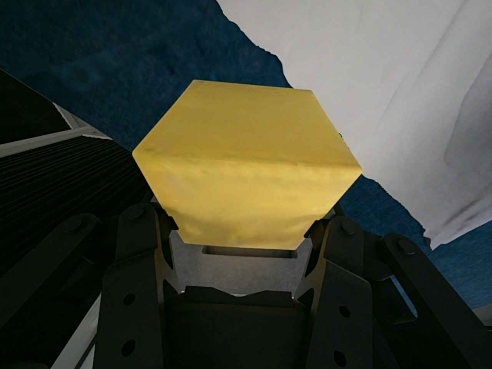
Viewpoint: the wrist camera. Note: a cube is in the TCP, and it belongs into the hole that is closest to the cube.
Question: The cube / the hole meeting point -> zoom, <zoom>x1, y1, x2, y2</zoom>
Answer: <zoom>90, 79, 380, 369</zoom>
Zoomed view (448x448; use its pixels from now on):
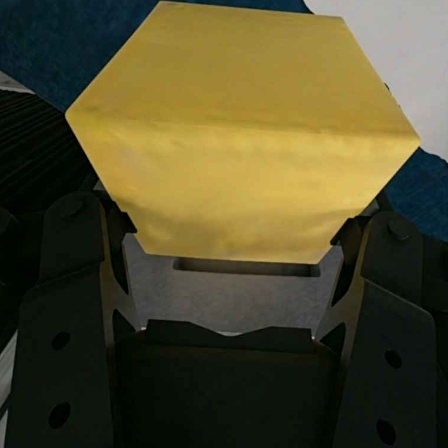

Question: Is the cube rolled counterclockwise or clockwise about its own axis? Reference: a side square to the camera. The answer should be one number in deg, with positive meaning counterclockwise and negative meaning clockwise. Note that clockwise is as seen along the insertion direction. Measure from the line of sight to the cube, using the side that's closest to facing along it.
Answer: 1

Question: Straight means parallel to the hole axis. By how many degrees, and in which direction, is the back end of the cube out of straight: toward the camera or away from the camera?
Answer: 8°, away from the camera

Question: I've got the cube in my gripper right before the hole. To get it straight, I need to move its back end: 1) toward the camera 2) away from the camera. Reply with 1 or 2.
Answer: 1

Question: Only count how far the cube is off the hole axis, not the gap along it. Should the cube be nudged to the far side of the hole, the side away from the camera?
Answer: Yes
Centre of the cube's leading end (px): (236, 190)
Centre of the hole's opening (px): (249, 205)
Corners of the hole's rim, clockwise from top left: (194, 149), (306, 157), (321, 279), (172, 270)
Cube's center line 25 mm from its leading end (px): (239, 155)
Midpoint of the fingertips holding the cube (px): (240, 144)
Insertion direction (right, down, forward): [-0.05, 0.55, 0.83]
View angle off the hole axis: 24 degrees
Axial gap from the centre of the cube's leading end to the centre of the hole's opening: 26 mm
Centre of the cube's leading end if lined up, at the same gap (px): (253, 184)
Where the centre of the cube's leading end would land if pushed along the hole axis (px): (234, 210)
